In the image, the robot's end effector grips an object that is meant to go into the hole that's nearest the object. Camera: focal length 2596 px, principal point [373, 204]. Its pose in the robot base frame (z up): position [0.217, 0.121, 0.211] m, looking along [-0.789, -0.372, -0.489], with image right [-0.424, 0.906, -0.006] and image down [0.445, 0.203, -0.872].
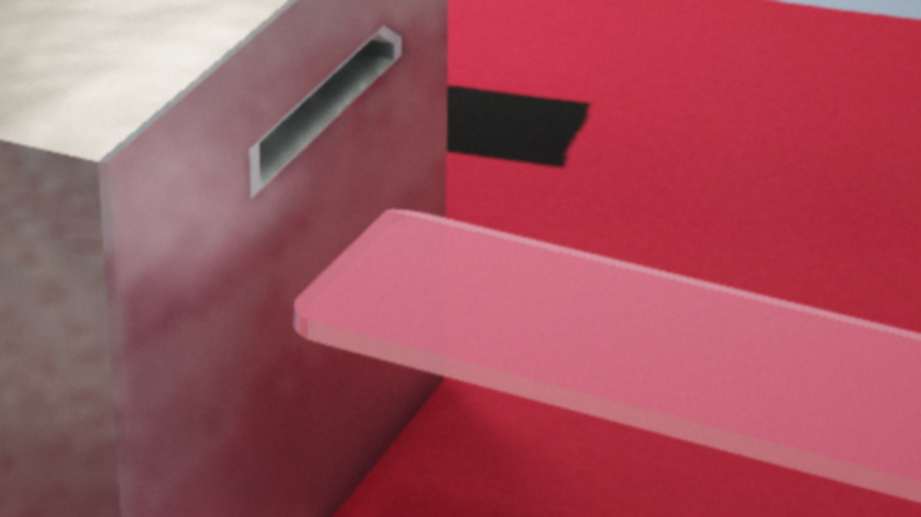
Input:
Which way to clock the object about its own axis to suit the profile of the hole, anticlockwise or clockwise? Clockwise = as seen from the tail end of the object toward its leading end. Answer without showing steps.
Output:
anticlockwise
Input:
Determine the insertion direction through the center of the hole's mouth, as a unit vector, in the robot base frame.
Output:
[0.00, -1.00, 0.00]
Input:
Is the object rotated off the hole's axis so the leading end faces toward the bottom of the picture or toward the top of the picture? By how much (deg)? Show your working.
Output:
Leading end at [343, 261]
50 mm back along its center line: [739, 361]
If it were straight, that would be at [738, 353]
The difference has a component of 7.9 px toward the bottom of the picture
At about 8.73 px/mm, that's 7.9 / 8.73 = 0.9 mm
Its tail end leans asin(0.9 / 50) = 1° that way, so its leading end points toward the top of the picture
So: up, 1°
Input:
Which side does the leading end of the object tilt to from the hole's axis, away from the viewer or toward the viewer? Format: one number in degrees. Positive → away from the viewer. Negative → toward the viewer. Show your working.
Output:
If it were straight, the object would be seen about 68° from end-on
It's seen about 69° from end-on
Its tail end leans 69 - 68 = 1° away from the viewer, so its leading end points toward the viewer
So: -1
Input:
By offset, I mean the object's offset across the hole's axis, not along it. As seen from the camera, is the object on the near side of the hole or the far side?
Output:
near
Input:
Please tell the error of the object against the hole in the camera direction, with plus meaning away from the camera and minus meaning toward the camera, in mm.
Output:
-4.7 mm
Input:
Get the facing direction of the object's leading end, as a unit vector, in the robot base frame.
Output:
[0.02, -1.00, 0.03]
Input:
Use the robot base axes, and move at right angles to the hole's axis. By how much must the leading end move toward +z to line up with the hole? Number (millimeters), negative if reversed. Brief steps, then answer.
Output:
Move toward the bottom of the picture ≈ -19.1 mm, along [0.52, 0.00, -0.85]
Move away from the viewer ≈ 4.7 mm, along [-0.85, 0.00, -0.52]
z: -19.1 × -0.85 + 4.7 × -0.52 = 13.8 mm
So: 13.8
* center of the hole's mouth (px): [329, 99]
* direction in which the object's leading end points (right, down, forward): [-0.91, -0.22, 0.35]
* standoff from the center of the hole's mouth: 8.3 mm
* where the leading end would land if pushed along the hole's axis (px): [281, 246]
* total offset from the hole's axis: 19.6 mm
